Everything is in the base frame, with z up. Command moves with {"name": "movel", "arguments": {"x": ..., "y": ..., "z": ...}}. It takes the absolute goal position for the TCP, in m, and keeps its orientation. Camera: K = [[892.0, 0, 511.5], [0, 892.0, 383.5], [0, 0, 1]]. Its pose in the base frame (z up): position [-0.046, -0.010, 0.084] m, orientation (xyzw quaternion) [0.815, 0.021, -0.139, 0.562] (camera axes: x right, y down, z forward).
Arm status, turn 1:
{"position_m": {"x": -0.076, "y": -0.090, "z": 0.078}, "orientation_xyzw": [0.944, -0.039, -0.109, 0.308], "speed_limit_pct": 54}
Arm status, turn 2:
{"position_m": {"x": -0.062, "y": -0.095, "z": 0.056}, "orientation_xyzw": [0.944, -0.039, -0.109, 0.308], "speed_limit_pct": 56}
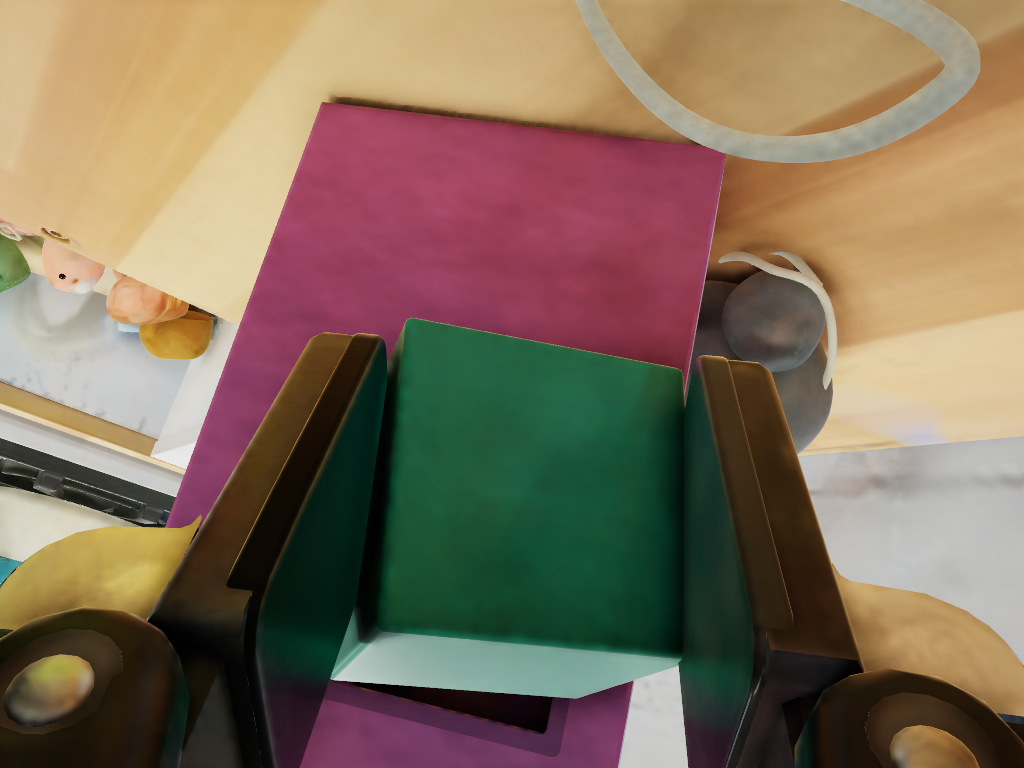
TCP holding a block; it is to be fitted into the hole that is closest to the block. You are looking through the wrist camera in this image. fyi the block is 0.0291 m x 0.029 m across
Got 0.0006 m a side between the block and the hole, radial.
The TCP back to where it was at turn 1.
{"name": "movel", "arguments": {"x": -0.076, "y": -0.090, "z": 0.078}}

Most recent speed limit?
56%
